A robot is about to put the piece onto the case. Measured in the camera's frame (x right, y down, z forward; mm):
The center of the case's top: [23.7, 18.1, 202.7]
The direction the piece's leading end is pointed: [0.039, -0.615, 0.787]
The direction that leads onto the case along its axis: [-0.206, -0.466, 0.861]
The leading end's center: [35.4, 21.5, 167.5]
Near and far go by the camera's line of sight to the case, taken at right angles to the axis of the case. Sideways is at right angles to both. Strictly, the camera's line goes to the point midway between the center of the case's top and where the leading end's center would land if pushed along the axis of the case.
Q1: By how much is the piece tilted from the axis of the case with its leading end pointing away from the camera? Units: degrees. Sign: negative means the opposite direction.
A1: -1

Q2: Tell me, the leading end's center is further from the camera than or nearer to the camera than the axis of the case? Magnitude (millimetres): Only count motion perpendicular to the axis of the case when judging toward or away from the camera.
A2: Nearer, 10 mm

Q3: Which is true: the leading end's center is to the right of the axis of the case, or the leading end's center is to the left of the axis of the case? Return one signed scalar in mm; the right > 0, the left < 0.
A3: +11

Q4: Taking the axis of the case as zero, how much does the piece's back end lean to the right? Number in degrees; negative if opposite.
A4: -17
